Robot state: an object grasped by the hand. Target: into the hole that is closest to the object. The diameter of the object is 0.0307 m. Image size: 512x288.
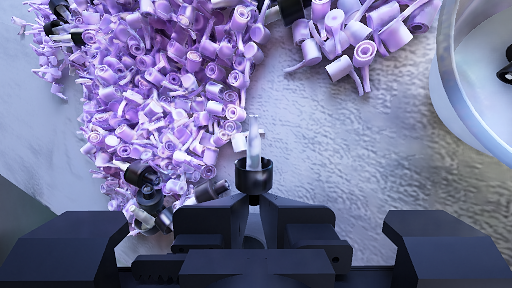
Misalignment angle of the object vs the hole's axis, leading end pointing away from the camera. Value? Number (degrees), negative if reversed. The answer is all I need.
14

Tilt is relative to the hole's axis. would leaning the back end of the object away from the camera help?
yes

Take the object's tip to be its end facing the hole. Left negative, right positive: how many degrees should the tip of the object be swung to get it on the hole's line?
-6°

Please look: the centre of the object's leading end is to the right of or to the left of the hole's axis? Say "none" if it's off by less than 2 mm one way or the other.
Right

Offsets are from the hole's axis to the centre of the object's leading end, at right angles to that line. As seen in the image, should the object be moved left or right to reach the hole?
Left

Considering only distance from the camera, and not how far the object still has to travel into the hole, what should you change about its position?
Move it closer to the camera

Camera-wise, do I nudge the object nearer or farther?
nearer

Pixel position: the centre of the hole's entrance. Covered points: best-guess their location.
(244, 246)

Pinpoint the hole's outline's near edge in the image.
(242, 260)

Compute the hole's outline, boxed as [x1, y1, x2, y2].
[223, 235, 264, 260]

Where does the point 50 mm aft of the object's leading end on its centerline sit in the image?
(253, 144)

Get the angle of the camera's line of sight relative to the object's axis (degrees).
56 degrees

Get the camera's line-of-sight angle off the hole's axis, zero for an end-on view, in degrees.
58 degrees

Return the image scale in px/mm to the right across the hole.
1.3

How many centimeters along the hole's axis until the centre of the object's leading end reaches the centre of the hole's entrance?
3.0 cm

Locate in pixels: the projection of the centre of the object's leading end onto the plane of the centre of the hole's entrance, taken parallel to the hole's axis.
(250, 235)
